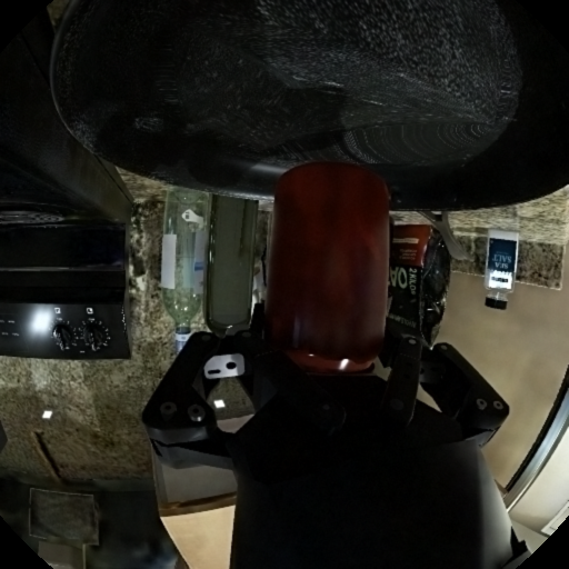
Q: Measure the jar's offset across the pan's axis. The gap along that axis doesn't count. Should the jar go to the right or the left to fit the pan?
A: It should go to the left.

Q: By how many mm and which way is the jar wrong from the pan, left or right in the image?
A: 2.2 mm right

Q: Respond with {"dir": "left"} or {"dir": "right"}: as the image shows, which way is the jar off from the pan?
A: {"dir": "right"}

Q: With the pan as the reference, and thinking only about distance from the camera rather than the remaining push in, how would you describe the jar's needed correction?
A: Closer to the camera

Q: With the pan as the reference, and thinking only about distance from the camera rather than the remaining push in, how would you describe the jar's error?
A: Further from the camera than the target

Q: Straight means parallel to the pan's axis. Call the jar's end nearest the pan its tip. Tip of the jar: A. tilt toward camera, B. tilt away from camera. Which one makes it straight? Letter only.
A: A

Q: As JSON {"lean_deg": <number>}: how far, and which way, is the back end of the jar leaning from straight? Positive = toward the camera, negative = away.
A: {"lean_deg": 11}

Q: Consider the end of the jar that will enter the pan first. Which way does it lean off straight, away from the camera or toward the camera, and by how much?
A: Away from the camera, 11°
